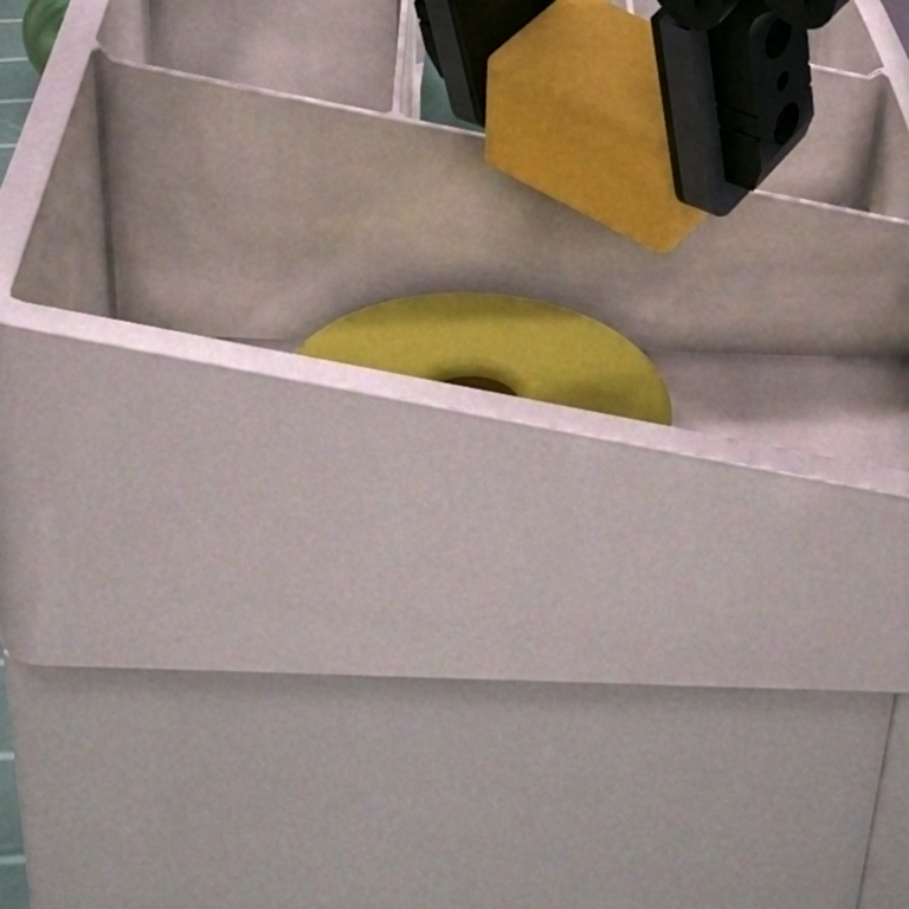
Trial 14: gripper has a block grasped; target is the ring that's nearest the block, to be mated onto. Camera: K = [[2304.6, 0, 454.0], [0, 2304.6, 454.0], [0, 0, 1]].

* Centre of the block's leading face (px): [613, 172]
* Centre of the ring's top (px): [473, 389]
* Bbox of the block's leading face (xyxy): [480, 90, 747, 261]
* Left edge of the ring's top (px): [278, 377]
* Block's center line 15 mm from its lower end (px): [620, 100]
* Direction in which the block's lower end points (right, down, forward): [-0.01, 0.66, 0.75]
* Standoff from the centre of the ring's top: 32.9 mm
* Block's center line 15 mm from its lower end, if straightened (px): [620, 87]
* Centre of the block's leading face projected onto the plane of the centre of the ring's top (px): [600, 346]

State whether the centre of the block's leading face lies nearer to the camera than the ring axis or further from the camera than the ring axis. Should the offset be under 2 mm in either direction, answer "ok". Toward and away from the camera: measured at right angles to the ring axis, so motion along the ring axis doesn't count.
Further

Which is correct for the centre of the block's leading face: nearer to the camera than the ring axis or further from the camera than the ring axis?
Further

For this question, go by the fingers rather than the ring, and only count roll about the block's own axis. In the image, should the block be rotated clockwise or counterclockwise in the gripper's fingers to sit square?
clockwise

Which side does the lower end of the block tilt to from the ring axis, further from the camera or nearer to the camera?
Further

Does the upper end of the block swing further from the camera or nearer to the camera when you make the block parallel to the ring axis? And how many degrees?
14° further

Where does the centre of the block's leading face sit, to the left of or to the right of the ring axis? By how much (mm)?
20.7 mm right

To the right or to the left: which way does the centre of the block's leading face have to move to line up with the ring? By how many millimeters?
20.7 mm left
